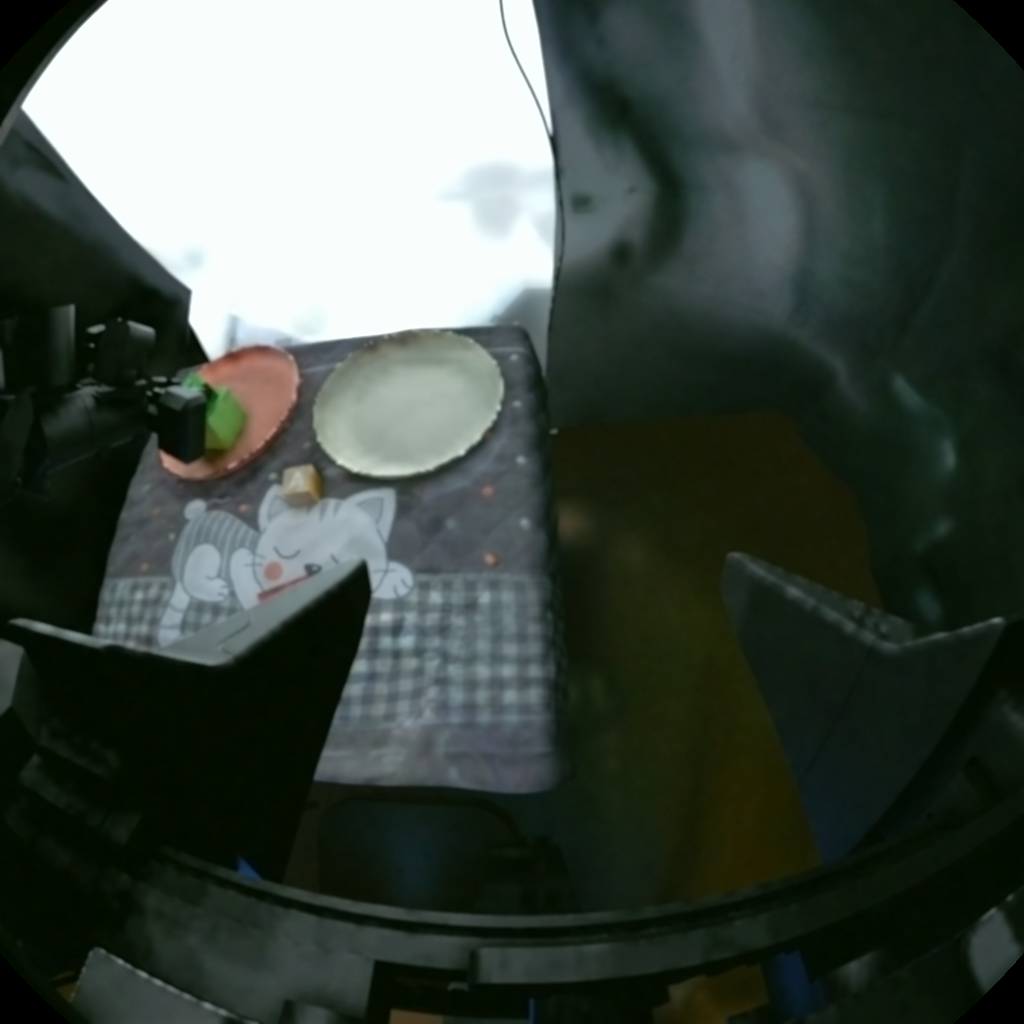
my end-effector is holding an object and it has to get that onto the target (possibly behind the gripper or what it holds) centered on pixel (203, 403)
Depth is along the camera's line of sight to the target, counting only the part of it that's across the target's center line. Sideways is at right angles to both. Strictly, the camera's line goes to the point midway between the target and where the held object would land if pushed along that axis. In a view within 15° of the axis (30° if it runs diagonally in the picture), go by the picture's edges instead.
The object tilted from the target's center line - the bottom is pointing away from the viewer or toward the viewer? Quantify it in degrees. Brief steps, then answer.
If it were straight, the object would be seen about 55° from end-on
It's seen about 46° from end-on
Its back end leans 55 - 46 = 9° toward the viewer, so its bottom points away from the viewer
So: away, 9 deg
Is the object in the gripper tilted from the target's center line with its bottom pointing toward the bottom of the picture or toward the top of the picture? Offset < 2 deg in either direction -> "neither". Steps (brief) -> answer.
Bottom at [204, 401]
30 mm back along its center line: [190, 388]
If it were straight, that would be at [190, 383]
The difference has a component of 3.1 px toward the bottom of the picture
At about 0.94 px/mm, that's 3.1 / 0.94 = 3.3 mm
Its back end leans asin(3.3 / 30) = 6° that way, so its bottom points toward the top of the picture
So: up
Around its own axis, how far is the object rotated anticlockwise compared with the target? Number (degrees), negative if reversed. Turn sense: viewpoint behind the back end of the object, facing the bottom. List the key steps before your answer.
Across its bottom, its midline runs from [195, 413] to [212, 390]
Matched to the target, that would run from [198, 414] to [209, 388]
So it's rolled about 23° clockwise
So: -23
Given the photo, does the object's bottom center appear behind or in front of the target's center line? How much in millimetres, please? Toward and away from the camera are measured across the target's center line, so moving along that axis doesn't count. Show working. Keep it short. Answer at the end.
Bottom at [204, 401], target at [203, 403]
Gap along the axis ≈ 5.6 mm
Pushed straight on, it lands at [206, 404]
Its miss has a component of 3.0 px toward the viewer
Scale that way ≈ 0.49 px/mm
Offset = 3.0 / 0.49 = 6.1 mm
So: in front, 6.1 mm
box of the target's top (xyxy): [178, 386, 228, 422]
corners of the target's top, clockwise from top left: [198, 386], [228, 386], [208, 422], [178, 421]
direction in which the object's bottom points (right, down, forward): [-0.03, 0.28, 0.96]
